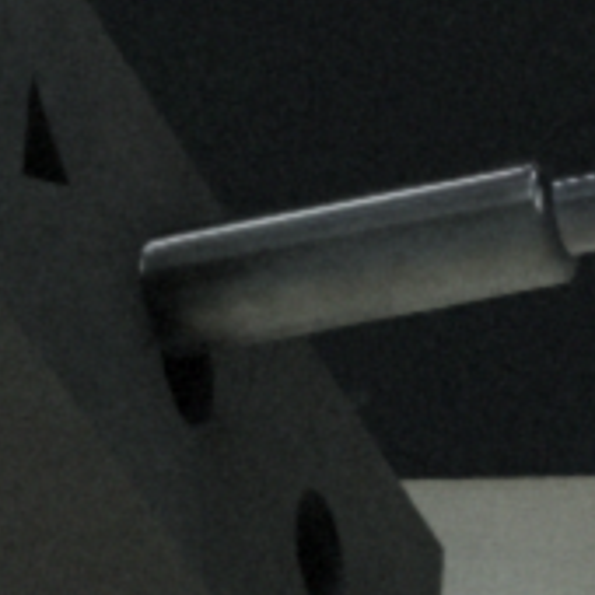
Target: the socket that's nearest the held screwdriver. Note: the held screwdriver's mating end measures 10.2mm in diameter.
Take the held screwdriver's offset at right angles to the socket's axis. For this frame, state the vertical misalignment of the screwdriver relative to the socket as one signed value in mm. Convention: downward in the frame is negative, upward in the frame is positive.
+5.3 mm
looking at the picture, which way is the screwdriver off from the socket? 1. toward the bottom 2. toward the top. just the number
2
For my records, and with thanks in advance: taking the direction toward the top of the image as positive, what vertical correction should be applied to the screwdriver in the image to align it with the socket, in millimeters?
-5.3 mm
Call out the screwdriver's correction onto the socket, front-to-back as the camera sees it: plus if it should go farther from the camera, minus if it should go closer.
+3.6 mm
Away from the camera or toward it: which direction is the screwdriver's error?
Toward the camera.
